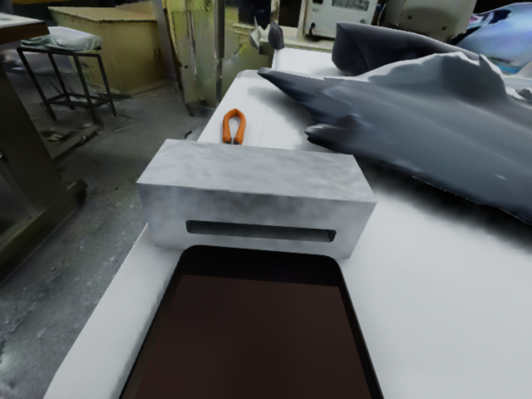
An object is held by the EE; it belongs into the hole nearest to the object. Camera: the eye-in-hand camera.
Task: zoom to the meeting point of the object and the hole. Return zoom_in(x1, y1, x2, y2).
zoom_in(60, 109, 350, 399)
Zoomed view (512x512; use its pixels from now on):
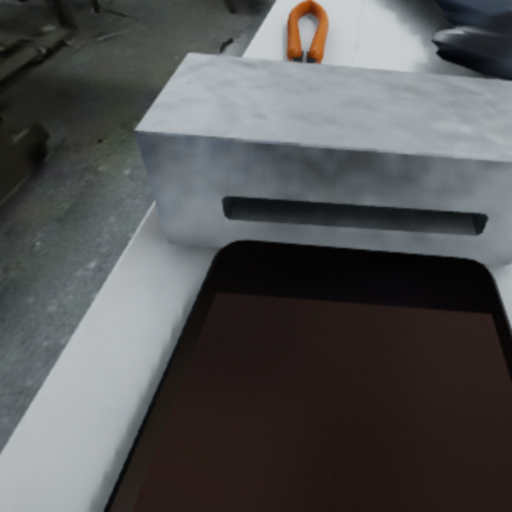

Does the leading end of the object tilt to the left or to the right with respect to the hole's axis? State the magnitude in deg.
1 degree right

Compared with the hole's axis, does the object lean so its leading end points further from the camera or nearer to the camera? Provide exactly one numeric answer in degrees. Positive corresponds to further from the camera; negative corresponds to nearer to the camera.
9

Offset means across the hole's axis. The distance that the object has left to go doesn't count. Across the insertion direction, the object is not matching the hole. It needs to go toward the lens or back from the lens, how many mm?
Toward the lens, 7 mm.
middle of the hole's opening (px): (356, 216)
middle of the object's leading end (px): (356, 256)
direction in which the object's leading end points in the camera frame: [0.01, -0.51, 0.86]

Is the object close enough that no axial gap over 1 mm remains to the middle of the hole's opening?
no
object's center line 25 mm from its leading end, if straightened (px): (355, 333)
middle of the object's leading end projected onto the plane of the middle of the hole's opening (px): (356, 232)
